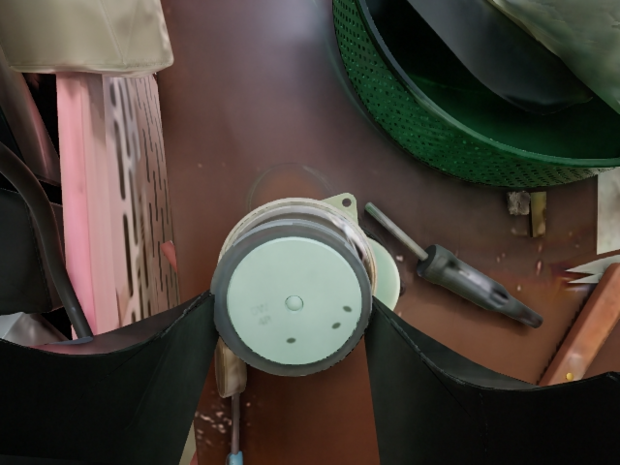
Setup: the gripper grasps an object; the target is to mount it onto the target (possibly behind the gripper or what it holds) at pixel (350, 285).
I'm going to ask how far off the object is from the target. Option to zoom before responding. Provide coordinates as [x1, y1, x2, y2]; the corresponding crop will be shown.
[150, 85, 530, 465]
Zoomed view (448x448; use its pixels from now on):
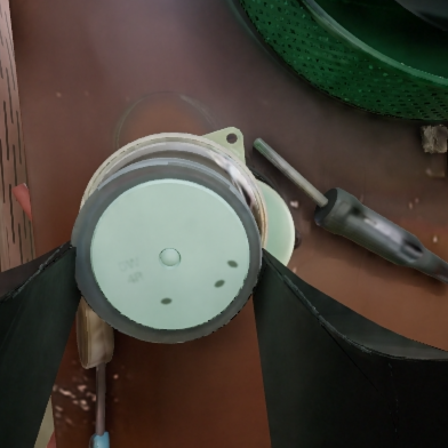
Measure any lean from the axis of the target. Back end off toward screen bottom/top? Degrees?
Toward screen bottom, 12°
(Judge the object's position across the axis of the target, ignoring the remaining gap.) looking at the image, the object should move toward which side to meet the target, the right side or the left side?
the right side
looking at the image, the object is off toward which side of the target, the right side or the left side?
the left side
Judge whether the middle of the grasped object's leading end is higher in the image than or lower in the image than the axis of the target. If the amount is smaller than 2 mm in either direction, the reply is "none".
higher
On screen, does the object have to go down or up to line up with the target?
Down
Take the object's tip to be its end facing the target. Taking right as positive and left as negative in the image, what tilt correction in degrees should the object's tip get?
-3°
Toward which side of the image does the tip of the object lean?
Right
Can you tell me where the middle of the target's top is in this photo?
x=236, y=235
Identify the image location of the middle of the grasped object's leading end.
x=174, y=224
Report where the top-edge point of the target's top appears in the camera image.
x=236, y=176
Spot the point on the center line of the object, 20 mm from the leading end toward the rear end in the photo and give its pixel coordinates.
x=171, y=242
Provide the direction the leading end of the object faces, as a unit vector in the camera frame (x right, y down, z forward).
[0.01, -0.18, 0.98]
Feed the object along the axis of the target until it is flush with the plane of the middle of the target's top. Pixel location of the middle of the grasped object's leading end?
x=174, y=220
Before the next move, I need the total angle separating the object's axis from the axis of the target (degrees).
12
